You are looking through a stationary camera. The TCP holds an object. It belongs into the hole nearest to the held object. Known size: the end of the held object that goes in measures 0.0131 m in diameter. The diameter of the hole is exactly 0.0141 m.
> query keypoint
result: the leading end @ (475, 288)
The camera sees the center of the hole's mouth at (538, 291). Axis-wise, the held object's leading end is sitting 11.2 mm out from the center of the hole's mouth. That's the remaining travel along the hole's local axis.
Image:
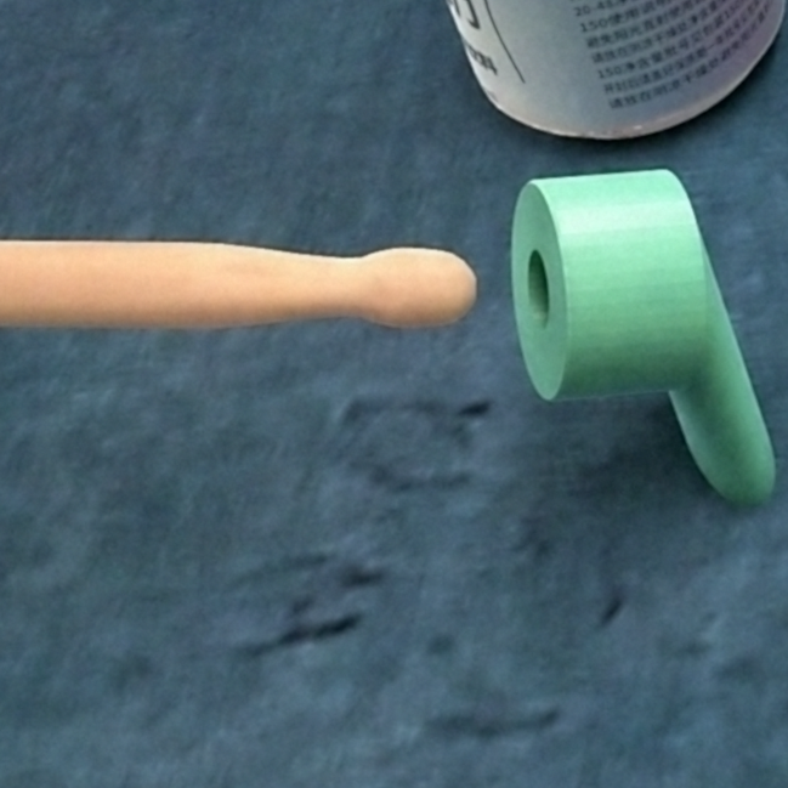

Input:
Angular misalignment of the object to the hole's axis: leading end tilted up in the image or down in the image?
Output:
down

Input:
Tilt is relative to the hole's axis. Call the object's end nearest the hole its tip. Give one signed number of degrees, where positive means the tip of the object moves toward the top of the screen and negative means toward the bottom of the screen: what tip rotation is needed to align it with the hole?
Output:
6

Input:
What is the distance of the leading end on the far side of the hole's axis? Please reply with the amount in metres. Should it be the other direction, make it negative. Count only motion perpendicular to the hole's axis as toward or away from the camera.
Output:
-0.0024

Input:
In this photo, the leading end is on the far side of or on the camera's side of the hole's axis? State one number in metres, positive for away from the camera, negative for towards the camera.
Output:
-0.0024

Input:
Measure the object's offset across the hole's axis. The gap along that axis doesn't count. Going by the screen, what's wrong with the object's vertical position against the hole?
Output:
It's high

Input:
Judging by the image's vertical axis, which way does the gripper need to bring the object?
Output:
Down

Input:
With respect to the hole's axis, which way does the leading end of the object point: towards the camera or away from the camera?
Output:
towards

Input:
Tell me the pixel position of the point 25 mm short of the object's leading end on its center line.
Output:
(325, 286)

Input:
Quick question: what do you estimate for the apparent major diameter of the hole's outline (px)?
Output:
84

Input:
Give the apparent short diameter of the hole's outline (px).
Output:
20

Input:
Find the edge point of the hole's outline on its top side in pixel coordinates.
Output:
(534, 249)

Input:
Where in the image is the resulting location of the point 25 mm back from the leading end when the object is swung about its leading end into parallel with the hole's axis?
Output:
(327, 301)

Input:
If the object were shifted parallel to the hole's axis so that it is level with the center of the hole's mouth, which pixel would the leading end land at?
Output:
(541, 283)

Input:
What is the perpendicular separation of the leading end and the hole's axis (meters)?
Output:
0.0027
